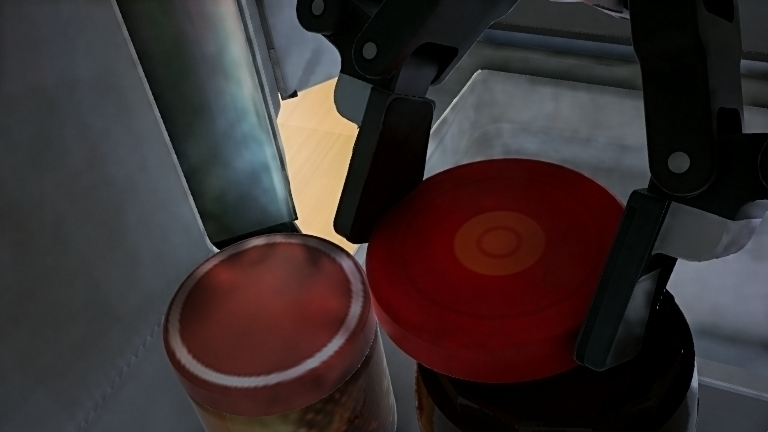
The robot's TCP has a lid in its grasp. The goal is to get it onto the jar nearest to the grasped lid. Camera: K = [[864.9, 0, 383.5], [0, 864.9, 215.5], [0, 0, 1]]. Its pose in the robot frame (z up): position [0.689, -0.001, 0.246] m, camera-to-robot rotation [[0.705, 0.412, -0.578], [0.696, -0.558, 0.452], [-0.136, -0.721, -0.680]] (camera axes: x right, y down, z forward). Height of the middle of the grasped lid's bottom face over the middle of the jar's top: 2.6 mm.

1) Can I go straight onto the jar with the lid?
Not yet. Shift the lid 1.1 cm right and 1.3 cm toward the camera. Then slide it straight on.
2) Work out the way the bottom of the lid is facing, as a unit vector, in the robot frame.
[0.03, 0.00, -1.00]
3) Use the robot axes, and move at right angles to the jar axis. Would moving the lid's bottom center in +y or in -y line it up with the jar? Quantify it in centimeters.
-y, 0.3 cm
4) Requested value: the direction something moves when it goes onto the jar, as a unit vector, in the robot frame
[0.00, 0.00, -1.00]
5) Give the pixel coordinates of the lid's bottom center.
[502, 274]
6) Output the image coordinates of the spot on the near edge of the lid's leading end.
[503, 384]
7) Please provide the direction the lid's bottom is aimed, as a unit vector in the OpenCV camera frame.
[0.16, 0.73, 0.67]
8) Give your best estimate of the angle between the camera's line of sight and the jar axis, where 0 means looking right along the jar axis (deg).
39°
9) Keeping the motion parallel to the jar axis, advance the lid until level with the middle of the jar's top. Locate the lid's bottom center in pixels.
[502, 281]
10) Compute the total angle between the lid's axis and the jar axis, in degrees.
1°
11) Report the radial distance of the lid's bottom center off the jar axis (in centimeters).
1.7 cm
